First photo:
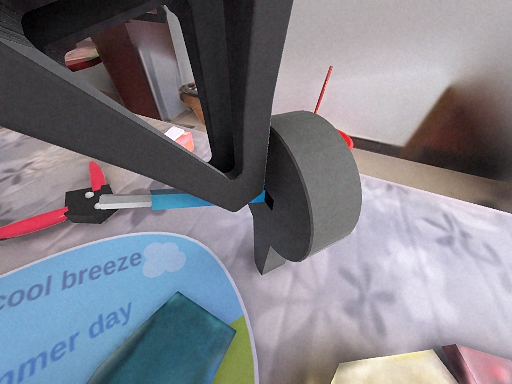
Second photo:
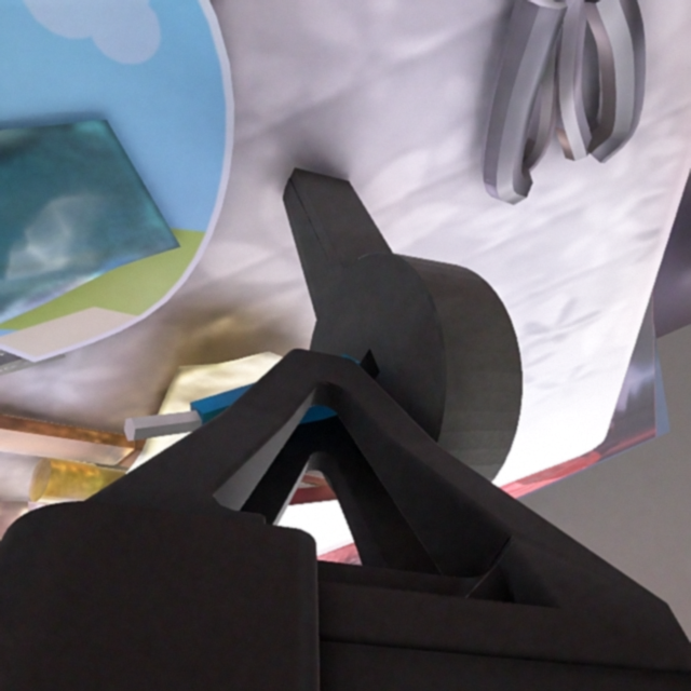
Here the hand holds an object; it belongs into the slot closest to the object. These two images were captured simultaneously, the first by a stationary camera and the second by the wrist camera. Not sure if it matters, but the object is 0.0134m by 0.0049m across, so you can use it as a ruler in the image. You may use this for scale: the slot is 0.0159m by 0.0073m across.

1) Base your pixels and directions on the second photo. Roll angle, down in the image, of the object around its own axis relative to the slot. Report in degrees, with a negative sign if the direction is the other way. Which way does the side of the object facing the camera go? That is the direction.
-27

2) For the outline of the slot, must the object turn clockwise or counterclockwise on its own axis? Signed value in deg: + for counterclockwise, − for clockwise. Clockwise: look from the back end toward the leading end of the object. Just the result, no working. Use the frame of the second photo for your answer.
-27

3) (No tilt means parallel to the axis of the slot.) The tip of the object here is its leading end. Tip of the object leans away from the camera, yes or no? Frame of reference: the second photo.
Yes

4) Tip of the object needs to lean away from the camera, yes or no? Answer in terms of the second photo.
No

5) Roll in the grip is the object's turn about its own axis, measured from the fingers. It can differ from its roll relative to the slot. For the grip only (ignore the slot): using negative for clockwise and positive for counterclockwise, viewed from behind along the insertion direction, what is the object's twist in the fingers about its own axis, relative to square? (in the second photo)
12°

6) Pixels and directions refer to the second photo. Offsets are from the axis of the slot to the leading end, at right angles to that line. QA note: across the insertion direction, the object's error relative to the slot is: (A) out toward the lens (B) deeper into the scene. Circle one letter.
A

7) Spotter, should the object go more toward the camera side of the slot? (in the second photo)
No

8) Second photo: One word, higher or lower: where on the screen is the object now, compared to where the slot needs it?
lower

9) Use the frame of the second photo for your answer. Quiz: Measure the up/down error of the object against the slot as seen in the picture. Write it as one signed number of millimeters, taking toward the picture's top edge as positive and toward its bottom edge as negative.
-0.7 mm
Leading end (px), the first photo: (256, 191)
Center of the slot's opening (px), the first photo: (263, 193)
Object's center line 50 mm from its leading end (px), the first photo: (110, 201)
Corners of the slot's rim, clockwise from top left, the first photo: (256, 176), (273, 200), (272, 211), (255, 188)
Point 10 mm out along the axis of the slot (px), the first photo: (243, 201)
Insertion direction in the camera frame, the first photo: [0.89, -0.30, 0.33]
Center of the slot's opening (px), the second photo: (360, 381)
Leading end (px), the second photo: (352, 383)
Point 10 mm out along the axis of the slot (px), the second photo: (323, 379)
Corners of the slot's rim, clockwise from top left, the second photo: (370, 347), (379, 372), (351, 412), (342, 389)
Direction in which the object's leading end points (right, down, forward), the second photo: [0.74, -0.13, 0.67]
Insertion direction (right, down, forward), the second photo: [0.87, 0.07, 0.49]
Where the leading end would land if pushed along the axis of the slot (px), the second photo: (364, 383)
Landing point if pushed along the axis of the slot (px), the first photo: (263, 189)
